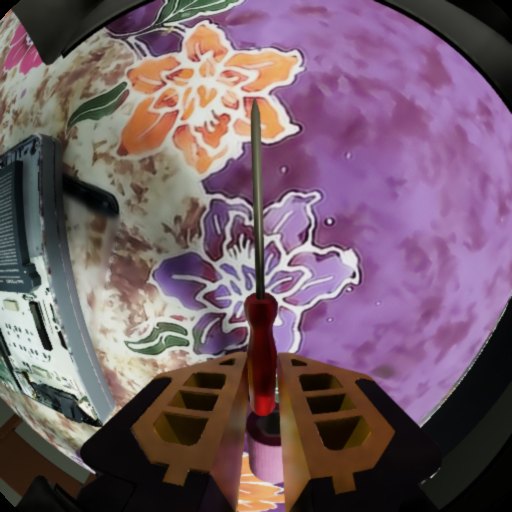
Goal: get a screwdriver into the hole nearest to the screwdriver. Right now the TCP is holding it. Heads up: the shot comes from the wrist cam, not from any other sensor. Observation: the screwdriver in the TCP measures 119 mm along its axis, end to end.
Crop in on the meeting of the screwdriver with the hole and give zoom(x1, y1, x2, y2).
zoom(210, 320, 330, 440)
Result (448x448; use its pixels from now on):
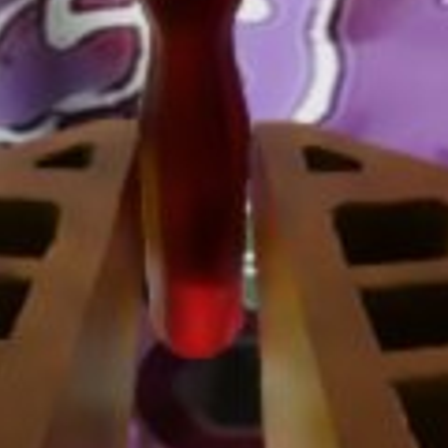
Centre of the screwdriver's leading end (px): x=197, y=336
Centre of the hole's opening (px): x=249, y=384
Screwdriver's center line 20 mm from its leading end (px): x=195, y=228
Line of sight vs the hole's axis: 39°
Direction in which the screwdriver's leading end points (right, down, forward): [0.03, 0.96, 0.28]
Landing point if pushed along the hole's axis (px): x=198, y=366
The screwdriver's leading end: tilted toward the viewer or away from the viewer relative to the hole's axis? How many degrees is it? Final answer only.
5° away
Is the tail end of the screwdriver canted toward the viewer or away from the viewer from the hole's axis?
Toward
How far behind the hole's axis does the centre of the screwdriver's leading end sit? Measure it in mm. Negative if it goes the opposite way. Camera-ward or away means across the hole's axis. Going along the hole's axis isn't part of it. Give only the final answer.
2.9
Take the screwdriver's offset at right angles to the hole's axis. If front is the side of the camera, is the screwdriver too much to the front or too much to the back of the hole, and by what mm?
Too much to the back, 2.9 mm.
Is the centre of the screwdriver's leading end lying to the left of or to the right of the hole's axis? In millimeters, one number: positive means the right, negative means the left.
-6.3
